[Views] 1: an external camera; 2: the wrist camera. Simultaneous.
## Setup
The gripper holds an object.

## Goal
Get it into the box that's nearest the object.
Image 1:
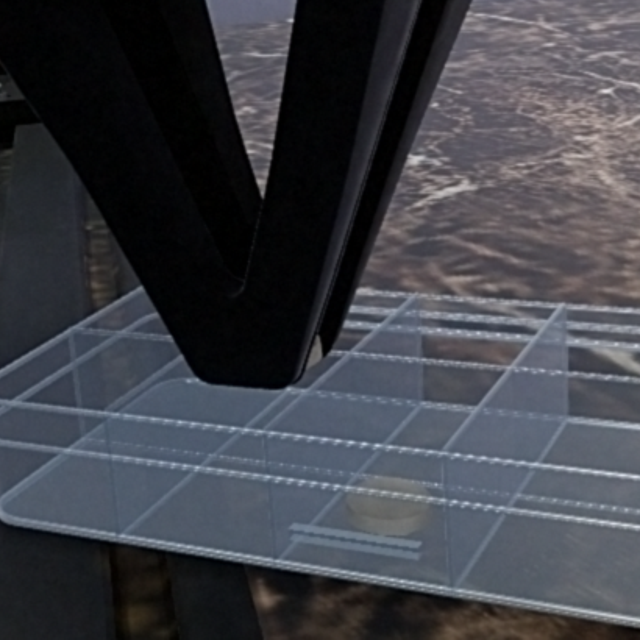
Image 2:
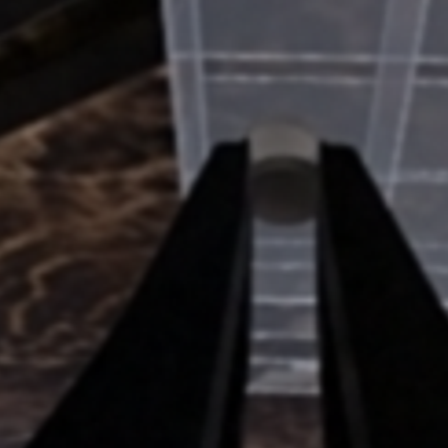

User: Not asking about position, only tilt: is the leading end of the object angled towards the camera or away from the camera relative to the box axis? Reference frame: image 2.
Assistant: away
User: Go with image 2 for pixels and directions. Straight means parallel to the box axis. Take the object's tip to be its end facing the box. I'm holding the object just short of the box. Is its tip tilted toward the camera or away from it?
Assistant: Away from the camera.
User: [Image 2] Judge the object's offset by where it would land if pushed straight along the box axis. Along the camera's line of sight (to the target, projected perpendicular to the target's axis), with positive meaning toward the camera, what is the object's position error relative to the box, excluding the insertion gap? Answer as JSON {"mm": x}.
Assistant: {"mm": -8.4}
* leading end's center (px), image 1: (281, 368)
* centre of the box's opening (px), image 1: (231, 382)
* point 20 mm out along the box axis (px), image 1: (220, 249)
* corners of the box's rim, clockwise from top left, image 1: (108, 411), (204, 342), (346, 354), (263, 429)
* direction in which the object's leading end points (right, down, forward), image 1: [0.15, 0.97, 0.20]
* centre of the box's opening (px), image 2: (289, 121)
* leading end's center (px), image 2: (284, 176)
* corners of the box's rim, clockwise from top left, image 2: (173, 56), (410, 61), (389, 177), (185, 173)
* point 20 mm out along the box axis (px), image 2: (290, 255)
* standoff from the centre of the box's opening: 2.9 mm
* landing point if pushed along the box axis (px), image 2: (284, 159)
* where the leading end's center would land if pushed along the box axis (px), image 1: (282, 388)
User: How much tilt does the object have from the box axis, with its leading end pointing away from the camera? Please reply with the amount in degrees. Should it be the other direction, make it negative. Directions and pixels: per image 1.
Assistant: -1
